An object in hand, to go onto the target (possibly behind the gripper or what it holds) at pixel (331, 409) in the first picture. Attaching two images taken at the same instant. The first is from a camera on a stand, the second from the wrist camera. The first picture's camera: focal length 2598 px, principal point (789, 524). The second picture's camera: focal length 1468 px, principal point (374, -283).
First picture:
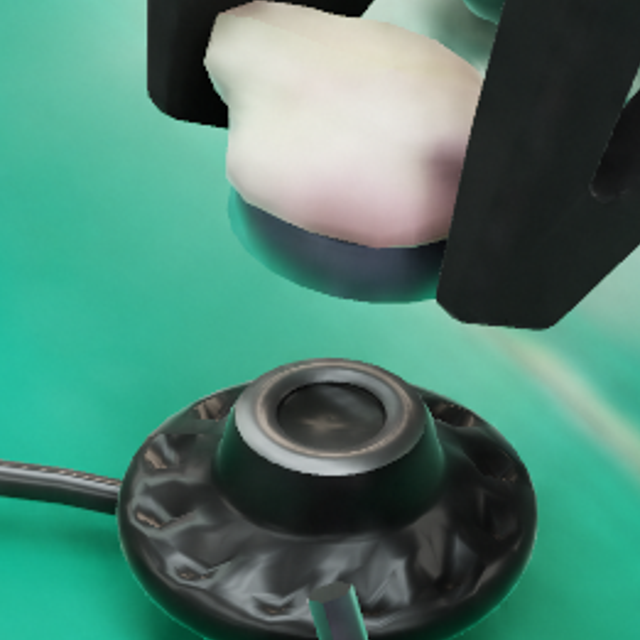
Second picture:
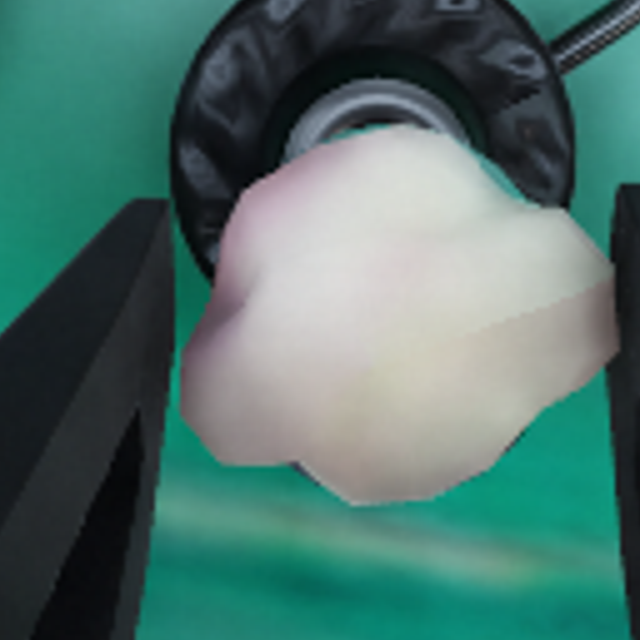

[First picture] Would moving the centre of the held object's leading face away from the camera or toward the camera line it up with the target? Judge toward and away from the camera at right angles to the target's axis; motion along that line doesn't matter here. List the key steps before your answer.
Leading end at (366, 221), target at (331, 409)
Gap along the axis ≈ 19.8 mm
Pushed straight on, it lands at (362, 392)
Its miss has a component of 18.0 px away from the camera
Scale that way ≈ 6.48 px/mm
Offset = 18.0 / 6.48 = 2.8 mm
=> Toward
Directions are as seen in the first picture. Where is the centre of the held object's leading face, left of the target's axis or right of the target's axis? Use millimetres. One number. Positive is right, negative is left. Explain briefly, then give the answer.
Leading end at (366, 221), target at (331, 409)
Gap along the axis ≈ 19.8 mm
Pushed straight on, it lands at (362, 392)
Its miss has a component of 31.2 px right
Scale that way ≈ 10.6 px/mm
Offset = 31.2 / 10.6 = 2.9 mm
=> 2.9
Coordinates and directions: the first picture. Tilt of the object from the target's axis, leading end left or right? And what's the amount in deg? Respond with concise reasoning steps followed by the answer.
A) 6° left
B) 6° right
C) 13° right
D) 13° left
Leading end at (366, 221)
10 mm back along its center line: (379, 129)
If it were straight, that would be at (368, 128)
The difference has a component of 11.0 px right
At about 11.41 px/mm, that's 11.0 / 11.41 = 1.0 mm
Its rear end leans asin(1.0 / 10) = 6° that way, so its leading end points left
=> A
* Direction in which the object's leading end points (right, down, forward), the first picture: [-0.22, 0.75, 0.63]
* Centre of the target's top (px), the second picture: (378, 179)
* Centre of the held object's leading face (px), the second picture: (390, 286)
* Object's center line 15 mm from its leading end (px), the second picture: (386, 365)
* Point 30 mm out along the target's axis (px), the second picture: (397, 268)
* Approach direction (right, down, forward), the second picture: [-0.04, 0.10, 0.99]
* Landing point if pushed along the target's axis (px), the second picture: (379, 224)
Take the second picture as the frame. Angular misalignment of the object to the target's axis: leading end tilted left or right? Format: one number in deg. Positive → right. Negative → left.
4
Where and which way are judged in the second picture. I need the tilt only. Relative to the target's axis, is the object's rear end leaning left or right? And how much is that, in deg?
Left, 4°
